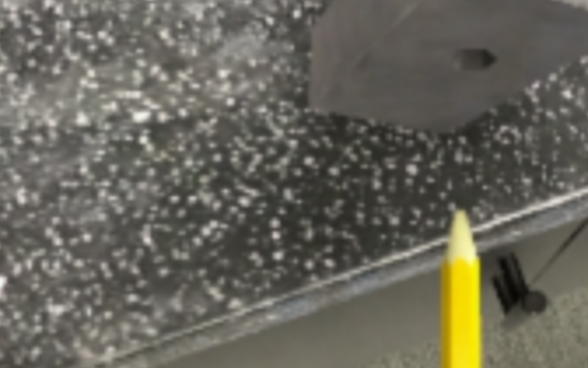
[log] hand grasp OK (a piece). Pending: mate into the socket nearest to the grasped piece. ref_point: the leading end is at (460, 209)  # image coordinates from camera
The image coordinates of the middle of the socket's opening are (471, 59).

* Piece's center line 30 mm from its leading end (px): (460, 361)
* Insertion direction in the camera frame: [0.01, -0.98, 0.20]
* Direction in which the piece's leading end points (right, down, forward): [0.01, -0.99, 0.16]
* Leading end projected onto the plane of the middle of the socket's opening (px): (460, 68)

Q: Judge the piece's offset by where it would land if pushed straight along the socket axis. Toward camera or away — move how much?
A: 4.1 mm toward the camera.

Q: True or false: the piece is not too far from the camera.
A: False

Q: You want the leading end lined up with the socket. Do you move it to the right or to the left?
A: Right

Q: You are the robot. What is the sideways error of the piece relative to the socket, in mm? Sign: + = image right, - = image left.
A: -2.4 mm
